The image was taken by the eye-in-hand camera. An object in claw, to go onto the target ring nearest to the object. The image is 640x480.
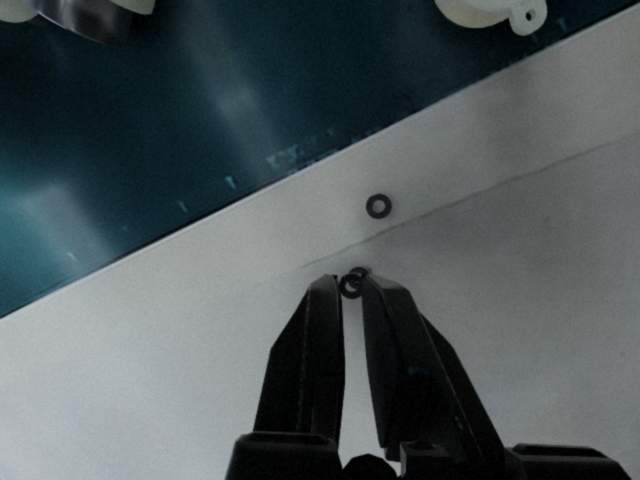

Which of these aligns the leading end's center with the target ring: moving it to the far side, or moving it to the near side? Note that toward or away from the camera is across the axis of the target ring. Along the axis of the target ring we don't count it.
far side

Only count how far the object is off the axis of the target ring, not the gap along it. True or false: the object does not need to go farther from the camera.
False
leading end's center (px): (351, 284)
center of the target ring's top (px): (359, 279)
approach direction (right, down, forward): [0.05, -0.28, 0.96]
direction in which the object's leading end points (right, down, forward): [0.03, -0.15, 0.99]
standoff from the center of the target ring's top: 1.17 cm
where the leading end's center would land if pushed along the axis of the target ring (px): (350, 272)
